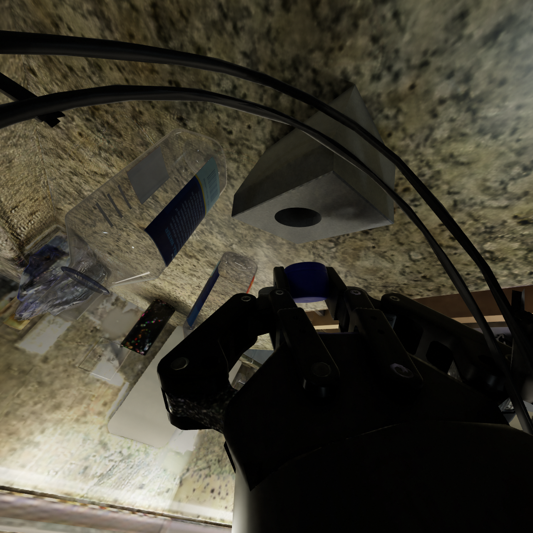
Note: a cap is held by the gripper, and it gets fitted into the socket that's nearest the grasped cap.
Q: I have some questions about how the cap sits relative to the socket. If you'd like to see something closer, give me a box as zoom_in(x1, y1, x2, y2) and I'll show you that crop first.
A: zoom_in(240, 200, 370, 330)
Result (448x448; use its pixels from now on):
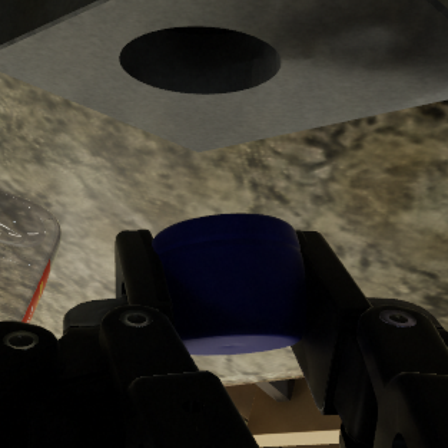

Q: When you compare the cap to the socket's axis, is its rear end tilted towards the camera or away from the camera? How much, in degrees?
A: 5° towards

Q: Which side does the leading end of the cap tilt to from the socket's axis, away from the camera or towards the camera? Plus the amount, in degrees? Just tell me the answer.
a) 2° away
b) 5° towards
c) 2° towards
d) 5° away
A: d

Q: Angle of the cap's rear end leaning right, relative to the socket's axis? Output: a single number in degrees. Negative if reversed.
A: 8

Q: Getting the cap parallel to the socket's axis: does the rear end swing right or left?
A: left

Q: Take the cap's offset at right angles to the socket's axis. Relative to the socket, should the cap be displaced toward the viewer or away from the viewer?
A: Toward the viewer

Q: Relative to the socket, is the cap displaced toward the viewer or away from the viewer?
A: Away from the viewer

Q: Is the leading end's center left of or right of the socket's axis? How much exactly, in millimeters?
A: 7 mm right
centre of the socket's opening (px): [198, 63]
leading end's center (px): [221, 234]
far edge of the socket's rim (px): [198, 94]
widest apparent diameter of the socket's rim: 162 px
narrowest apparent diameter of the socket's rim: 68 px
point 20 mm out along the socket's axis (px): [192, 159]
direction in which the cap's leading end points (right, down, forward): [-0.04, -0.95, 0.30]
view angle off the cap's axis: 73°
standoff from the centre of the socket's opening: 31 mm
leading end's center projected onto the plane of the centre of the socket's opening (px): [229, 91]
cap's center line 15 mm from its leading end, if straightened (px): [217, 305]
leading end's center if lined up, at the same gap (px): [188, 217]
